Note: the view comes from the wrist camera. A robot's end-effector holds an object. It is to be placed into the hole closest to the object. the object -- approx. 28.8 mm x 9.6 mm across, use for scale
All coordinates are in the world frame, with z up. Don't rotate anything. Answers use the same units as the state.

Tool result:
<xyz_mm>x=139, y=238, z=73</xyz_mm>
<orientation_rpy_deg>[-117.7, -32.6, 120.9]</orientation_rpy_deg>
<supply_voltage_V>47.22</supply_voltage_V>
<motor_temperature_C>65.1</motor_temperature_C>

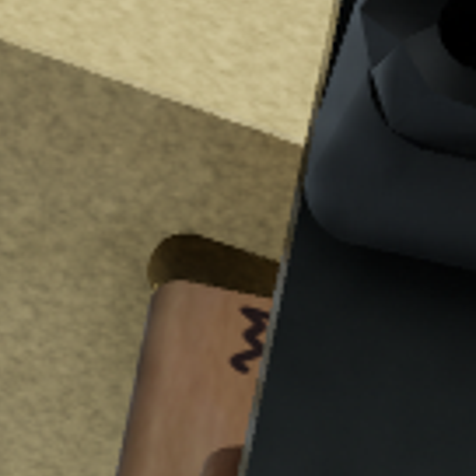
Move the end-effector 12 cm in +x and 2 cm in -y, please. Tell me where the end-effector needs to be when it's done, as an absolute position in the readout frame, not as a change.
x=259, y=218, z=73
